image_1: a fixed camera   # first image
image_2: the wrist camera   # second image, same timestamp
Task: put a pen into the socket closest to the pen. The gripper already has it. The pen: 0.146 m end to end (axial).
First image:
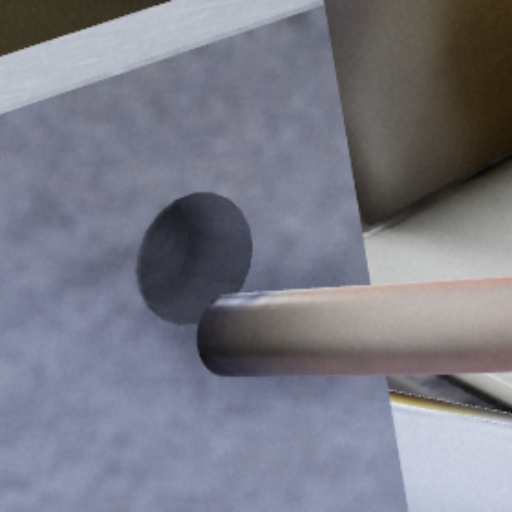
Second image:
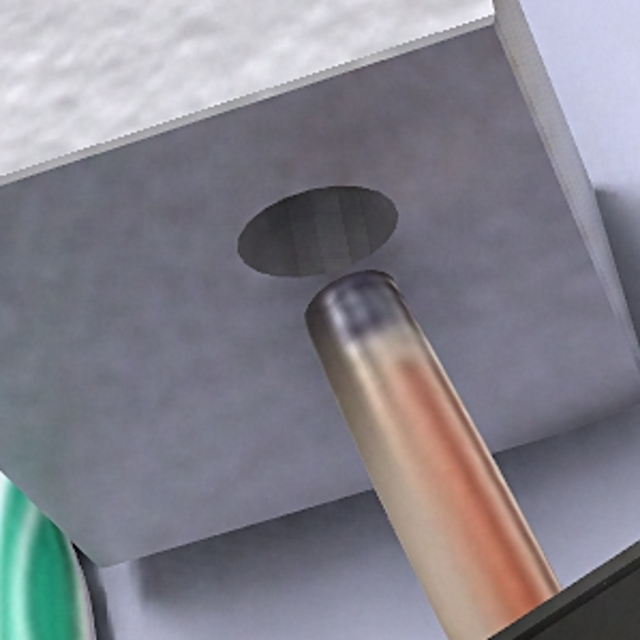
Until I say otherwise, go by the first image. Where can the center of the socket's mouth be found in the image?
(195, 259)

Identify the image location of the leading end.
(226, 335)

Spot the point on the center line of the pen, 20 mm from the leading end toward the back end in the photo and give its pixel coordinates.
(370, 329)

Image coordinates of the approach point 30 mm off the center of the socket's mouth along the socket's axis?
(370, 290)

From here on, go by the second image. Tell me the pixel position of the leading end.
(350, 304)

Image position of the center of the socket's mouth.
(317, 232)

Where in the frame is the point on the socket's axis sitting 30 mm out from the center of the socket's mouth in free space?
(376, 533)

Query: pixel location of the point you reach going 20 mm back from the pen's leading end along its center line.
(433, 468)

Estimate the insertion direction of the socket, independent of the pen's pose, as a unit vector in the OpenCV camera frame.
[-0.15, -0.78, 0.60]

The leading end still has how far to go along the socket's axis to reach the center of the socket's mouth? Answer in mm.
3.1 mm

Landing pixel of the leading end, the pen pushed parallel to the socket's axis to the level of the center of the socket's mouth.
(344, 276)

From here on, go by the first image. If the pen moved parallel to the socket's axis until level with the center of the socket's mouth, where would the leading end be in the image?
(209, 331)

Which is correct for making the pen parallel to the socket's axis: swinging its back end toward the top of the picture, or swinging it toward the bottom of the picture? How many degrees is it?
10 deg down

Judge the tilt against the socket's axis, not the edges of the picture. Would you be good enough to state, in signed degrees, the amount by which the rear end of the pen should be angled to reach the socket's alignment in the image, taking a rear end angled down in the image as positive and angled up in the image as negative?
+10°

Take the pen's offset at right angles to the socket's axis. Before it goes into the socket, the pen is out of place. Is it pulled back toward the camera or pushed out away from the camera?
Pushed out

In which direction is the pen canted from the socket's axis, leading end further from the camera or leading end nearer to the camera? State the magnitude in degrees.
10 deg nearer

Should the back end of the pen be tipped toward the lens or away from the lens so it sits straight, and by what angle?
Toward the lens, 10°

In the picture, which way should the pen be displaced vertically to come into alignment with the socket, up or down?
Up
